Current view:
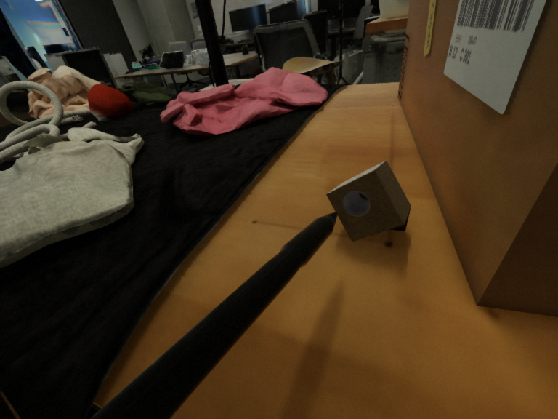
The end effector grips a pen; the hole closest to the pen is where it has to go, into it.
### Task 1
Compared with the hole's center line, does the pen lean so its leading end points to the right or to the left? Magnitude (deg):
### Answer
1 degree left
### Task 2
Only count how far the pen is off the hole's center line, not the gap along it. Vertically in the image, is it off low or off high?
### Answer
Low
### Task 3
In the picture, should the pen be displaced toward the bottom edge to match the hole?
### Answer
No
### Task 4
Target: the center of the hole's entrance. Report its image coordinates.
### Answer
[356, 203]
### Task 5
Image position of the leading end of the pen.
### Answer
[335, 214]
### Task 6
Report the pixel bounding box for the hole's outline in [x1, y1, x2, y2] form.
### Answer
[344, 192, 368, 215]
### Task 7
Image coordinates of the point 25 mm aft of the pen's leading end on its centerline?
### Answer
[316, 232]
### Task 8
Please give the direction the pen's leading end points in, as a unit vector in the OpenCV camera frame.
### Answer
[0.52, -0.32, 0.79]
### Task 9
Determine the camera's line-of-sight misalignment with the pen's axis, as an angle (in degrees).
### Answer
28
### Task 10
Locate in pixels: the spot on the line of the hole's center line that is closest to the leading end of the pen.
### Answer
[346, 214]
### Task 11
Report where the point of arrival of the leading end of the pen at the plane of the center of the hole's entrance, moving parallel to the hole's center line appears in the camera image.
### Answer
[346, 203]
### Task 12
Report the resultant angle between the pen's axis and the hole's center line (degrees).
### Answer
1
